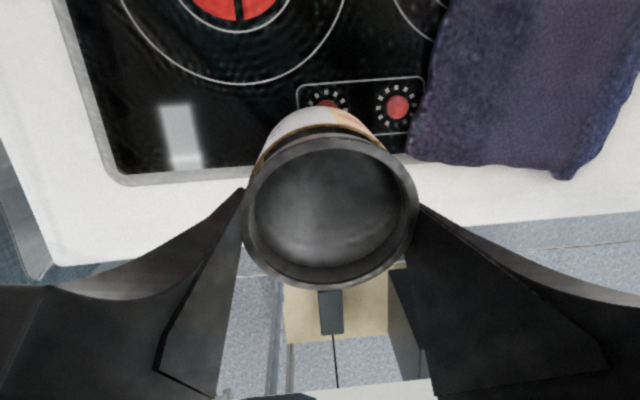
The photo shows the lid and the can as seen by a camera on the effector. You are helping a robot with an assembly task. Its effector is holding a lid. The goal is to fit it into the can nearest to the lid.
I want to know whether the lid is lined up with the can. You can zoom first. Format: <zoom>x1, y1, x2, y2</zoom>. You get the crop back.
<zoom>210, 80, 450, 320</zoom>
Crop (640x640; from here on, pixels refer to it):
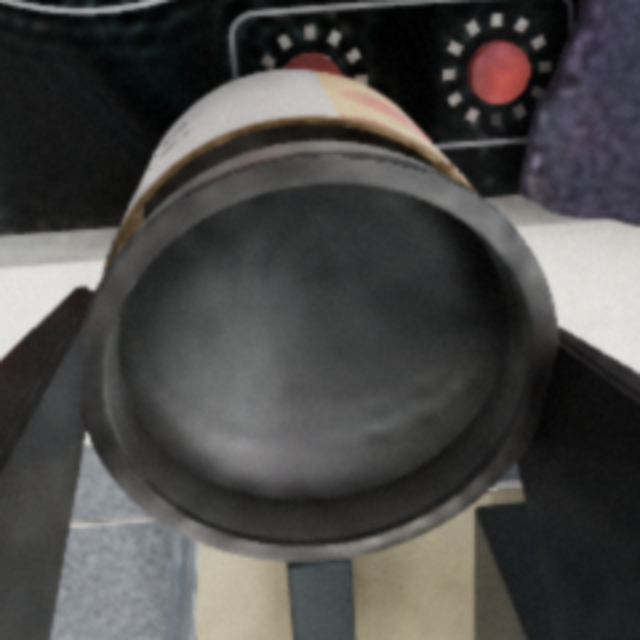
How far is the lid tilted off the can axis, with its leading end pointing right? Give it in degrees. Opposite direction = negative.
-1
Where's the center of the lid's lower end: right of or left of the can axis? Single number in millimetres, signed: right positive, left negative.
+0.2
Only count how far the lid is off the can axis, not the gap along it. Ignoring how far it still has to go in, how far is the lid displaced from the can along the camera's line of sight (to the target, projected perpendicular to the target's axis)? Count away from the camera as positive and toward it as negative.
-0.9 mm
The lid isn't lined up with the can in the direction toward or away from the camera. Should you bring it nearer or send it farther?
Farther
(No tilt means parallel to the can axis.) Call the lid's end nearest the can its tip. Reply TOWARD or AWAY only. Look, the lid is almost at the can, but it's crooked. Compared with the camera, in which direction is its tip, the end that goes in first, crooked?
TOWARD
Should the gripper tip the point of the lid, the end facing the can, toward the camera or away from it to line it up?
Away from it
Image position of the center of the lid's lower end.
[312, 337]
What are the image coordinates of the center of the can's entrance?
[308, 324]
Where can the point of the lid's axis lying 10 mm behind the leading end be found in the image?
[320, 375]
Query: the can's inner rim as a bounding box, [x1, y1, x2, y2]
[106, 124, 507, 493]
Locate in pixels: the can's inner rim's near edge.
[272, 125]
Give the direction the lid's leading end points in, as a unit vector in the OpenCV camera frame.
[-0.09, -0.50, 0.86]
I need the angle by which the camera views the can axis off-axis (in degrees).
24°
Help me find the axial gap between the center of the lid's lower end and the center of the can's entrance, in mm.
7.1 mm
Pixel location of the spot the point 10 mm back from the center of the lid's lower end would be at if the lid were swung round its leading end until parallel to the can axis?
[318, 367]
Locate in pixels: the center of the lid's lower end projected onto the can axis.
[312, 343]
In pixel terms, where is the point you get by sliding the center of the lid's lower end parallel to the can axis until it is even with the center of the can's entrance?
[309, 318]
